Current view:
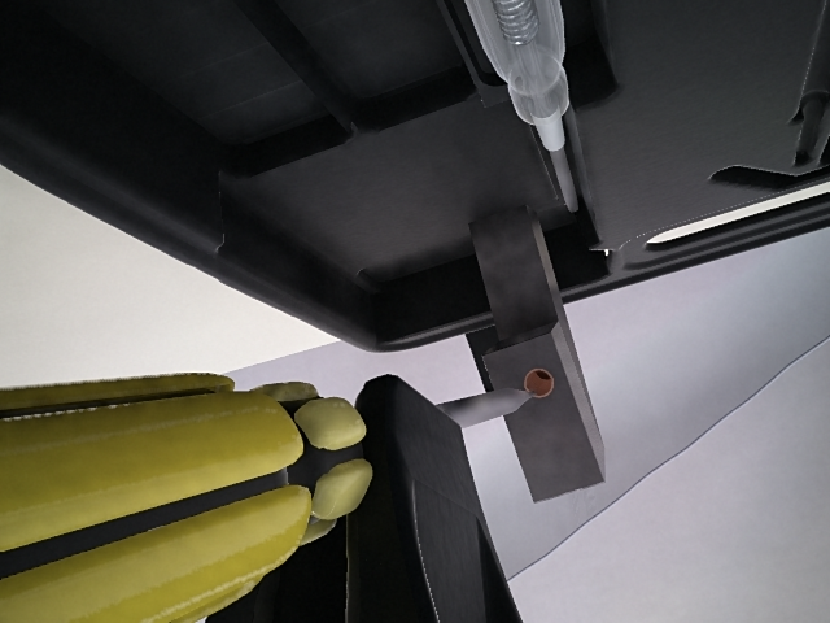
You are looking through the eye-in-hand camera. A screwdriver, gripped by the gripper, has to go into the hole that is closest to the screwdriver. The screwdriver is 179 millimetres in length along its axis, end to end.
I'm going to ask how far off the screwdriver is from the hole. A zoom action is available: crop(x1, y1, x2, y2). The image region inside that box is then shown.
crop(450, 350, 580, 480)
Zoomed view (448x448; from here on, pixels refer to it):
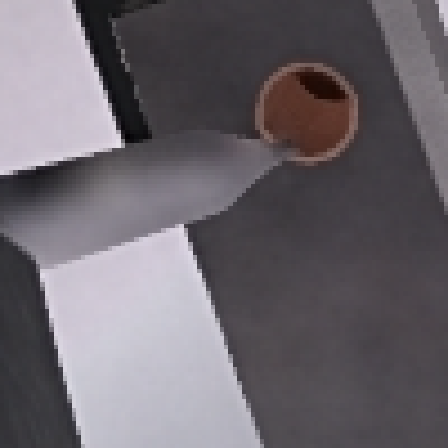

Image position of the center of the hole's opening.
(307, 112)

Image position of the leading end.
(259, 156)

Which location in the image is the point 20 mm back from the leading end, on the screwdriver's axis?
(161, 183)

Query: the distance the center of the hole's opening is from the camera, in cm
19.0 cm

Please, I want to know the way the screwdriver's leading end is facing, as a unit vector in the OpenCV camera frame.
[0.39, 0.01, 0.92]

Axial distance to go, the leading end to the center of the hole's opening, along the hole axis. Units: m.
Hard to tell when looking along the axis: roughly 0.0000 to 0.0130 m. A side view would settle it.

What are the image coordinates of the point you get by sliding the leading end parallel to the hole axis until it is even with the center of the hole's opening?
(267, 141)

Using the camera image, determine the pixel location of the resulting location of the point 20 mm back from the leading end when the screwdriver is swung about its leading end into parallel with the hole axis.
(227, 212)

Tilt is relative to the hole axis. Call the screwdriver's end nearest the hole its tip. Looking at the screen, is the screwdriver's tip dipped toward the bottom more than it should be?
Yes

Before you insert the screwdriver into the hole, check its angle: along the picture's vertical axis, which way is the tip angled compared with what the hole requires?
Down

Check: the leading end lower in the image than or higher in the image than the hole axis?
lower

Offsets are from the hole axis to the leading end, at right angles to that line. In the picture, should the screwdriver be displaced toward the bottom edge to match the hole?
No
